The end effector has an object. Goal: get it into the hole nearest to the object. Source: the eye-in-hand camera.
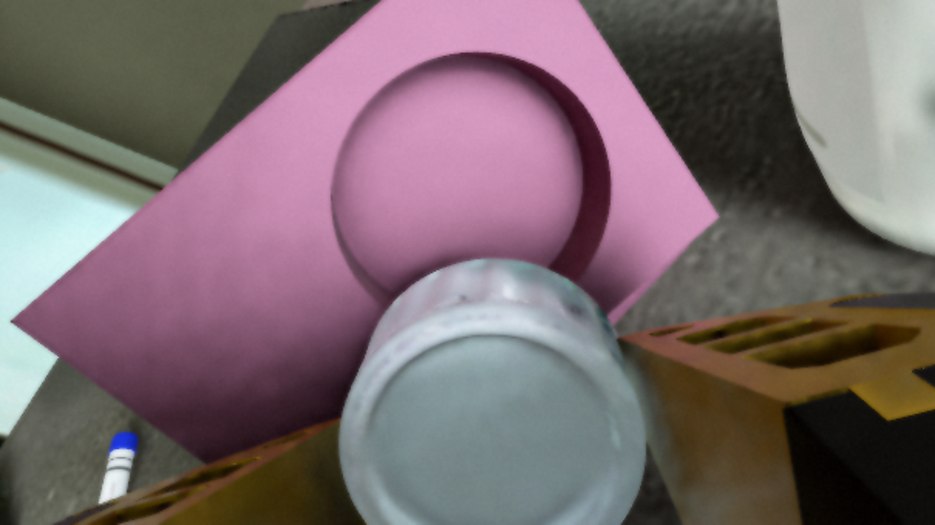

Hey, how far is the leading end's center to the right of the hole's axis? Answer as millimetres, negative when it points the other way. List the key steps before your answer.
Leading end at (494, 385), hole at (479, 202)
Gap along the axis ≈ 8.8 mm
Pushed straight in, it lands at (483, 363)
Its miss has a component of 3.5 px right
Scale that way ≈ 5.37 px/mm
Offset = 3.5 / 5.37 = 0.7 mm
Final answer: 0.7
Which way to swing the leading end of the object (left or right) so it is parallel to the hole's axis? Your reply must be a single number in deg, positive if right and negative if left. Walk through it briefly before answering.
Leading end at (494, 385)
20 mm back along its center line: (491, 445)
If it were straight, that would be at (529, 452)
The difference has a component of 36.3 px left
At about 6.84 px/mm, that's 36.3 / 6.84 = 5.3 mm
Its tail end leans asin(5.3 / 20) = 15° that way, so its leading end points right
Final answer: -15
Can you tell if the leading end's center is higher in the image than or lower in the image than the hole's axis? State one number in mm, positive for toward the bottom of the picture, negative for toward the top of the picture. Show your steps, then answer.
Leading end at (494, 385), hole at (479, 202)
Gap along the axis ≈ 8.8 mm
Pushed straight in, it lands at (483, 363)
Its miss has a component of 160.8 px toward the bottom of the picture
Scale that way ≈ 5.19 px/mm
Offset = 160.8 / 5.19 = 31.0 mm
Final answer: 31.0
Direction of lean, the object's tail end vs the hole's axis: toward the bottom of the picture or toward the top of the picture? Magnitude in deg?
up, 4°
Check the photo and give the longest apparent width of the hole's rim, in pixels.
287 px
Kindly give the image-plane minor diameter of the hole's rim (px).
274 px
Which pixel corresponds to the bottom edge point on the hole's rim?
(480, 334)
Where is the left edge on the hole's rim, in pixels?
(331, 209)
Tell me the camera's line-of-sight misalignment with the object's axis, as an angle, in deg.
25°
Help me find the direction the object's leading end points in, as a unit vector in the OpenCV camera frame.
[0.02, -0.19, 0.98]
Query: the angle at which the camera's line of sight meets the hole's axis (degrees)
17°
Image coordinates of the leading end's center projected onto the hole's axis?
(491, 212)
